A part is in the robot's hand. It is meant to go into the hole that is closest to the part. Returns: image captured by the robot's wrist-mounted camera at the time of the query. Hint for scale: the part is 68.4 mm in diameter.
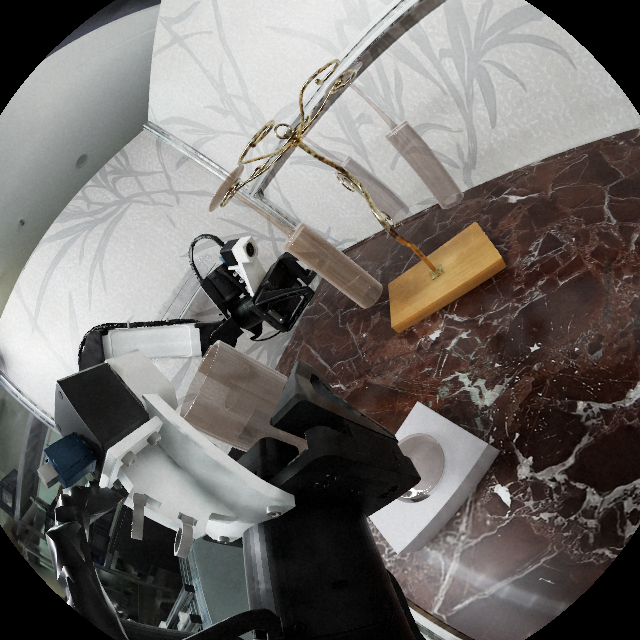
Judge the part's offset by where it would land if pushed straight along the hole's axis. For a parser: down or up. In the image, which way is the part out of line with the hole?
up

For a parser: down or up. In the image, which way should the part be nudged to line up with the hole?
down

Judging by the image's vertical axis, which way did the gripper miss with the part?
Up

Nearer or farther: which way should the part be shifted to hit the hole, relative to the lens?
Farther
